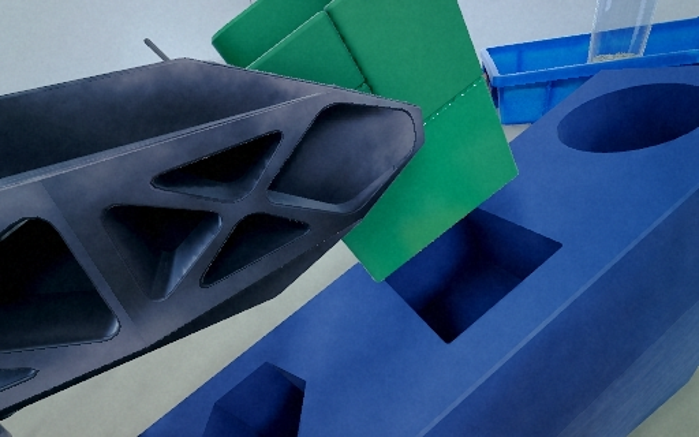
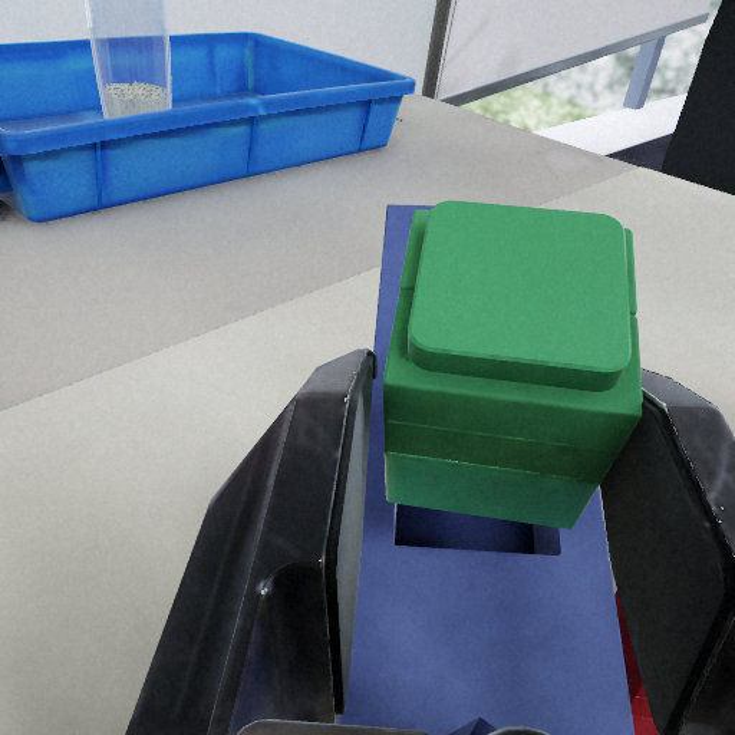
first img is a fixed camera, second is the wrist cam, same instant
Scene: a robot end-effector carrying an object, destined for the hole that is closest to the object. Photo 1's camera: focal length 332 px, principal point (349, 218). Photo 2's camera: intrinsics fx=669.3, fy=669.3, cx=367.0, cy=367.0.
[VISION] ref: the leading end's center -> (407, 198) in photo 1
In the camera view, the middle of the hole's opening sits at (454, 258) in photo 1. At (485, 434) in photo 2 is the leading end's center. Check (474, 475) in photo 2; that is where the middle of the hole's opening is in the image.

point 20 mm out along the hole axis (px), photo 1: (425, 198)
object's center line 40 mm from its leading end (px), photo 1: (294, 13)
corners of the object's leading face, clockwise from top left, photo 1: (329, 214), (427, 139), (521, 173), (378, 284)
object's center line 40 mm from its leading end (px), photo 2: (518, 292)
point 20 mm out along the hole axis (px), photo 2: (485, 425)
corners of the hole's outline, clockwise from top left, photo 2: (400, 407), (547, 414), (562, 556), (392, 545)
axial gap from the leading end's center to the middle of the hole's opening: 23 mm
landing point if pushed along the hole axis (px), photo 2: (472, 491)
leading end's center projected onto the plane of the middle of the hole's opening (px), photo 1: (442, 266)
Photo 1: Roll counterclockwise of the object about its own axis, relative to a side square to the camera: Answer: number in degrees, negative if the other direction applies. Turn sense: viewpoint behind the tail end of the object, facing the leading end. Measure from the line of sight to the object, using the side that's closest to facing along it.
12
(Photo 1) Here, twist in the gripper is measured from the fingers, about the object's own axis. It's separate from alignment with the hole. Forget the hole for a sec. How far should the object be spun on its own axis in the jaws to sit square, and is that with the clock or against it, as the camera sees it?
6 degrees against the clock
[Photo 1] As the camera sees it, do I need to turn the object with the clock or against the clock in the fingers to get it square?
against
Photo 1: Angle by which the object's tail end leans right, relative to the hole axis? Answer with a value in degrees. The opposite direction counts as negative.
-3
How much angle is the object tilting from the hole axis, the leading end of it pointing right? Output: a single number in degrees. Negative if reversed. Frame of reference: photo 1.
3
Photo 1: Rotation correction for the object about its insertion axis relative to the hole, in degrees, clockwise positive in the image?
-5
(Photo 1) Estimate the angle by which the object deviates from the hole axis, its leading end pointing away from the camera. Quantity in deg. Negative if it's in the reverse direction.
1
